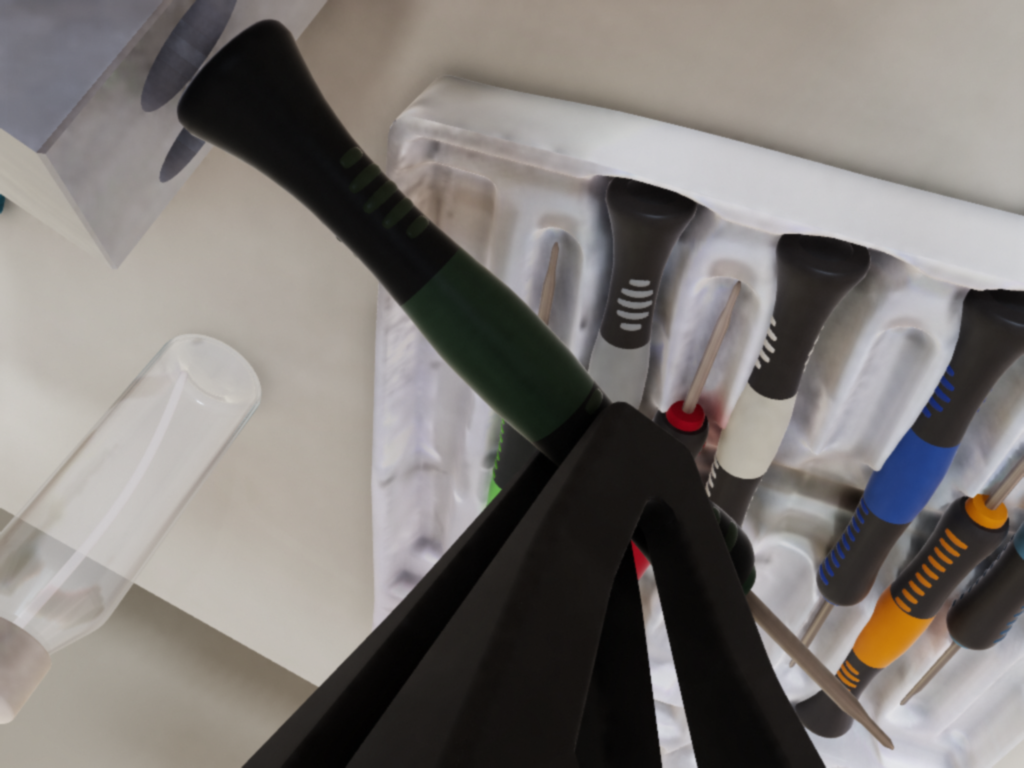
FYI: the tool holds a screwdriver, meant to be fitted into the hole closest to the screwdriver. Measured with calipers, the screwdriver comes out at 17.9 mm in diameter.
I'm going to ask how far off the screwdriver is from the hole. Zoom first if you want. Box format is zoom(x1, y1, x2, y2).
zoom(60, 0, 680, 620)
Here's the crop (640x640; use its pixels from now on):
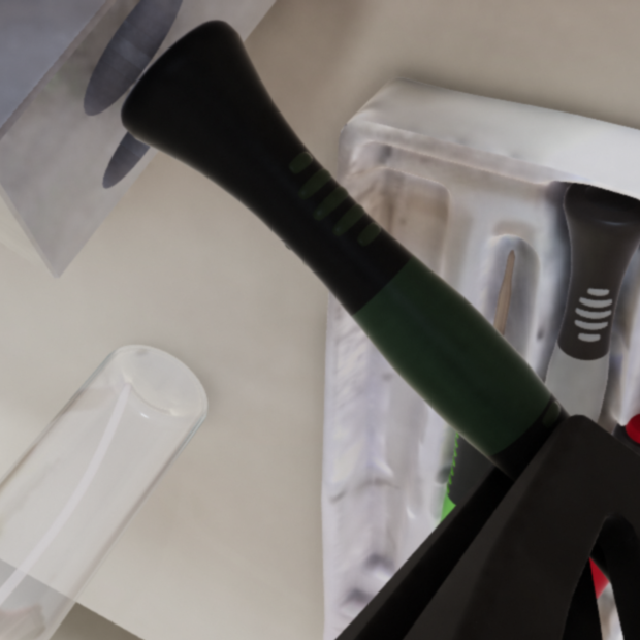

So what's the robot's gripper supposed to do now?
Swing the screwdriver's back end 9° up in the image, pivoting on its leading end. Shift the screwdriver 5.7 mm toward the camera. Then push it straight in.
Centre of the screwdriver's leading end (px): [164, 63]
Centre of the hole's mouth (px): [135, 46]
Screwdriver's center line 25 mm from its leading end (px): [313, 215]
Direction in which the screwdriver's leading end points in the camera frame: [-0.69, -0.70, -0.20]
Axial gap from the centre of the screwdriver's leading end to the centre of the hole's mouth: 2.4 mm
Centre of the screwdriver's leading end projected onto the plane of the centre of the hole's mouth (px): [147, 50]
